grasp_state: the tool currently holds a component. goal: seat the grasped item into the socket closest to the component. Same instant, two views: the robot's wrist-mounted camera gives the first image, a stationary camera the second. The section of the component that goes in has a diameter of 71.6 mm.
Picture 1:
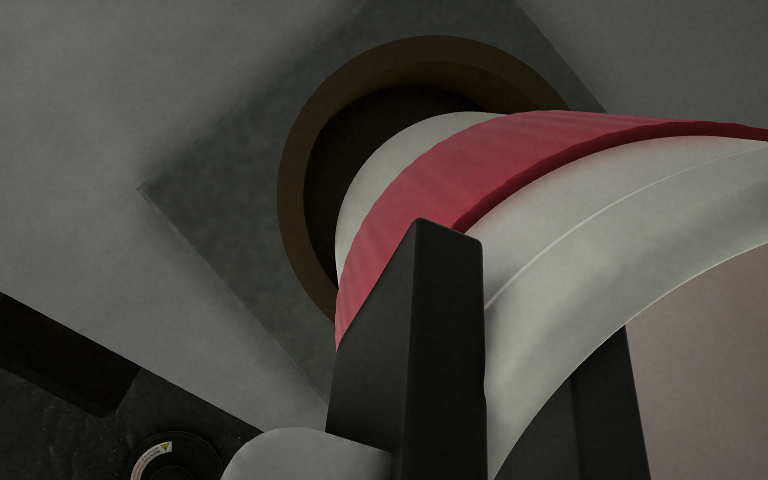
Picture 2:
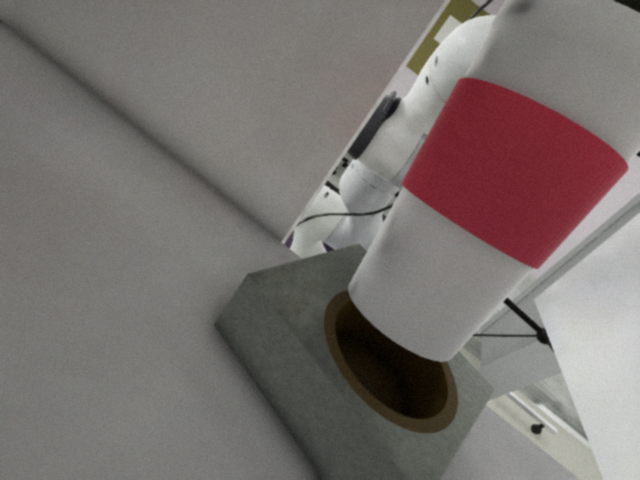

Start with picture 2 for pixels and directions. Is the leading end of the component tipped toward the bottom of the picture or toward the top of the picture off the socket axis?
down
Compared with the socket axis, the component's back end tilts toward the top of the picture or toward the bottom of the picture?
up
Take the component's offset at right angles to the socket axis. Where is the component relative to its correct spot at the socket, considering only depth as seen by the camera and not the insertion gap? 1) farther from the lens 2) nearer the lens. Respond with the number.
1
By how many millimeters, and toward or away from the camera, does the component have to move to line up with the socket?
6.8 mm toward the camera.
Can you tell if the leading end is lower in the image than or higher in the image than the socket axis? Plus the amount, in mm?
higher, 10.8 mm
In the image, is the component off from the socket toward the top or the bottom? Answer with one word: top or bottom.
top
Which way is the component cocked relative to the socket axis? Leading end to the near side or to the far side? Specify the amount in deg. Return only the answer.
near side, 11°
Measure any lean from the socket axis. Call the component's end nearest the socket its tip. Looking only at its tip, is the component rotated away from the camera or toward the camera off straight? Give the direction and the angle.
Toward the camera, 11°
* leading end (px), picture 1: [465, 242]
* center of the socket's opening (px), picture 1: [441, 198]
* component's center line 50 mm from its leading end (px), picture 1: [520, 297]
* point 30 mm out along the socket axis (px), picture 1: [469, 189]
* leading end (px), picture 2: [399, 318]
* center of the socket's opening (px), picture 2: [392, 352]
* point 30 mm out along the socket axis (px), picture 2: [428, 319]
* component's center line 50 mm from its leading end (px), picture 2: [452, 244]
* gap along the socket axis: 14.6 mm
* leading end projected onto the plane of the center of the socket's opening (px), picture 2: [384, 333]
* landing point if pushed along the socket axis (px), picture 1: [451, 243]
